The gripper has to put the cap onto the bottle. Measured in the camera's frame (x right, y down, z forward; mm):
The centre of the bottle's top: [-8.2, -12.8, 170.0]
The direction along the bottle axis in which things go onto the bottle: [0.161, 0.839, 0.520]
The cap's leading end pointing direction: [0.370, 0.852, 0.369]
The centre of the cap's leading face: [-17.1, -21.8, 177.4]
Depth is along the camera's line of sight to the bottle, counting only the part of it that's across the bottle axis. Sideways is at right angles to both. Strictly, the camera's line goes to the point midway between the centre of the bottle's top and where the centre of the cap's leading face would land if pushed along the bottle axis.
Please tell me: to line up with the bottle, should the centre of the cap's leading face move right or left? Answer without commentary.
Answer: right

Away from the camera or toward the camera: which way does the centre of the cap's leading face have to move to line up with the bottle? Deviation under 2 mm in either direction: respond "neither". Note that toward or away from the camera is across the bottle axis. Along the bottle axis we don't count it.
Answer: toward

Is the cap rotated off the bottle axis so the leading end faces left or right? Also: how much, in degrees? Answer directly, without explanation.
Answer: right, 11 degrees

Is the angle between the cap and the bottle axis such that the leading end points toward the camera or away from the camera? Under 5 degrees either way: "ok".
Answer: toward
